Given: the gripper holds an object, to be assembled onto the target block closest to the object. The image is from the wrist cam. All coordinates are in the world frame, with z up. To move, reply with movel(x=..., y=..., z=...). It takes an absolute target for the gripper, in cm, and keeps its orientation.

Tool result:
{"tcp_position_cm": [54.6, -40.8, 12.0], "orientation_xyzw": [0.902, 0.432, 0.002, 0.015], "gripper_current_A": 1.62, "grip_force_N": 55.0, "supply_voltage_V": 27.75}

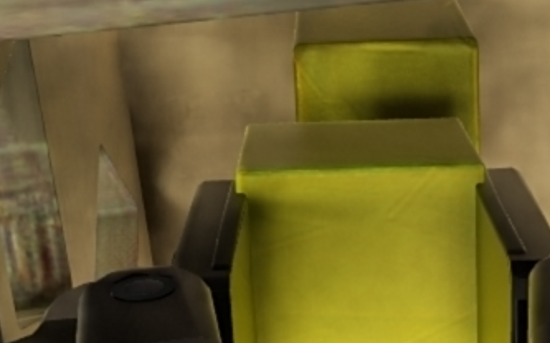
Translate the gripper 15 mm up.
movel(x=54.6, y=-40.8, z=13.5)
